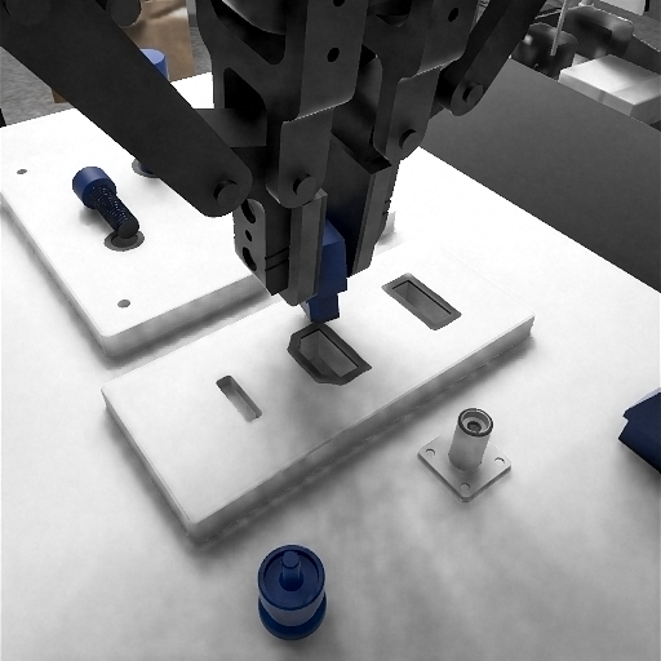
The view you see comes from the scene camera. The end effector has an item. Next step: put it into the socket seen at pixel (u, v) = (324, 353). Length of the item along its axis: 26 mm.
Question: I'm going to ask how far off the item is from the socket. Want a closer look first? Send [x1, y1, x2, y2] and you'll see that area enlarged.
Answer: [240, 270, 400, 430]
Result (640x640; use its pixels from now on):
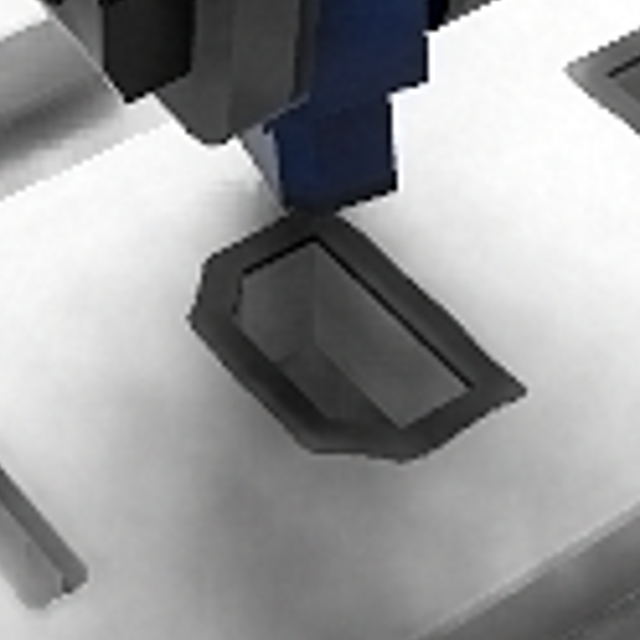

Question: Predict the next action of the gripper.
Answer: Swing the item's upper end 5° right and 4° towards the camera, pivoting on its lower end. Move the item 2.6 mm right and 13.5 mm towards the camera. Then guide it straight in.
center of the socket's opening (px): (336,335)
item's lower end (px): (302,143)
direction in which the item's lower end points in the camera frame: [0.07, 0.76, 0.65]
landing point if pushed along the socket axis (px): (301,200)
